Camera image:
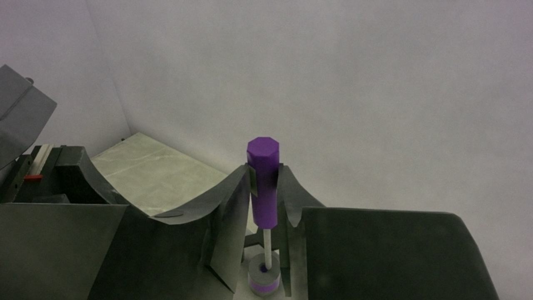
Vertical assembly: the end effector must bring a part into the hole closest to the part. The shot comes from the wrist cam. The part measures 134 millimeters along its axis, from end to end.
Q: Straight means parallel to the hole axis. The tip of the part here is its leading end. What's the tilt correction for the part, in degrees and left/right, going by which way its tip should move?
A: 3° left
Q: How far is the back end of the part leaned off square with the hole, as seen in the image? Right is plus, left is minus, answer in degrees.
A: -3°
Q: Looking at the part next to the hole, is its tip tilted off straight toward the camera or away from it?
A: Its tip is tilted off away from the camera.
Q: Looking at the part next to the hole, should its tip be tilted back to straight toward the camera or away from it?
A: Its tip should be tilted back toward the camera.
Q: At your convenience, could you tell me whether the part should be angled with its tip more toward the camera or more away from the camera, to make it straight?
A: Toward
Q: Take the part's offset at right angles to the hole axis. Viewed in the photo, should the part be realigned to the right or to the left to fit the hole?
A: Left
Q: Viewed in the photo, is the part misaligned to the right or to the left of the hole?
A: Right
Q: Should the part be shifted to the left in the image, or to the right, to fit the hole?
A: It should be shifted to the left.
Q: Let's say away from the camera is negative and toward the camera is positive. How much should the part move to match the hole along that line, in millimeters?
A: -1.5 mm
